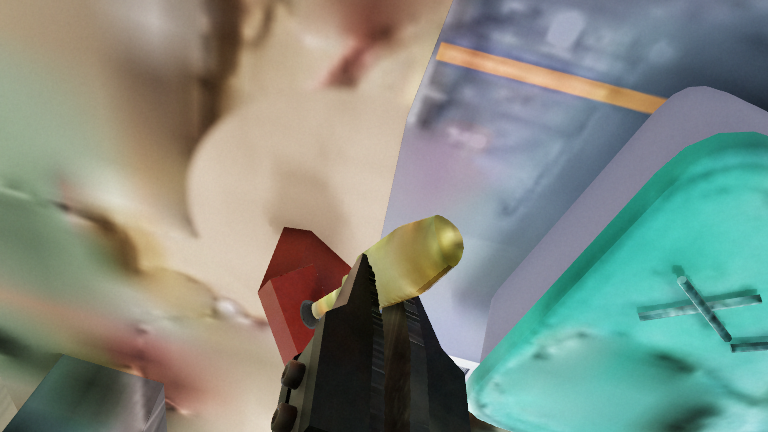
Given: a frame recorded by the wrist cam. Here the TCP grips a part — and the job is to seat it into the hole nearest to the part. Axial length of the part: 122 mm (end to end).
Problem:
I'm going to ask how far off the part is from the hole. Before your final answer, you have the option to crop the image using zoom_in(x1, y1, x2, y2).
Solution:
zoom_in(270, 280, 370, 380)
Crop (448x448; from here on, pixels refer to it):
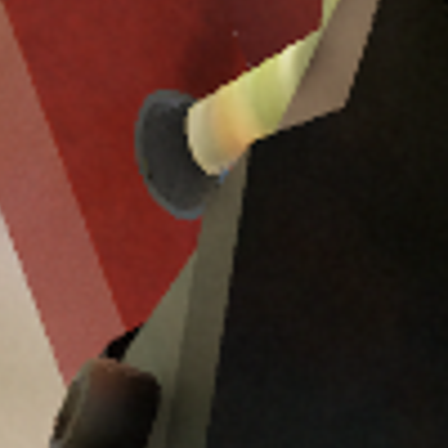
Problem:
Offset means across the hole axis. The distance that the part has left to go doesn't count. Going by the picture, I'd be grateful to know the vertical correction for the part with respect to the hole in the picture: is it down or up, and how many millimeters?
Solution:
Down, 1.1 mm
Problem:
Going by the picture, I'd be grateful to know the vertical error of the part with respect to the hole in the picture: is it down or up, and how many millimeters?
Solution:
Up, 1.1 mm
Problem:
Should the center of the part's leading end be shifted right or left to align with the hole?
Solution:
left
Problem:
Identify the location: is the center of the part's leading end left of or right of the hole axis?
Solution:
right
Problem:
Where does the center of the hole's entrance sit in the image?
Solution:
(181, 152)
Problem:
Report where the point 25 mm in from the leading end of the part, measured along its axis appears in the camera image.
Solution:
(275, 105)
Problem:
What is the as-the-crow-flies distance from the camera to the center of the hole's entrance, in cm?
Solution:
22.2 cm
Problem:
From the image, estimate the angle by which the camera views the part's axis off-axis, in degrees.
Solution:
14°
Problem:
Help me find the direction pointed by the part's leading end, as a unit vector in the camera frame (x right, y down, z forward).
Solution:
[-0.34, 0.27, 0.90]
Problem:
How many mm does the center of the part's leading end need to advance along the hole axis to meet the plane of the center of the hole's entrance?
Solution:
Can't tell exactly from nearly end-on: roughly 0 to 14 mm. A side view would settle it.
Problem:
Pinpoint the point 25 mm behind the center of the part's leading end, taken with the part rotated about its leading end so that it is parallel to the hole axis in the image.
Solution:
(272, 111)
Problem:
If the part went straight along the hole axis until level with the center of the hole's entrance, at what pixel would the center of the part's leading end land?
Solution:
(202, 140)
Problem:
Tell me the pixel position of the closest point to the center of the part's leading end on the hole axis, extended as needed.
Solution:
(185, 151)
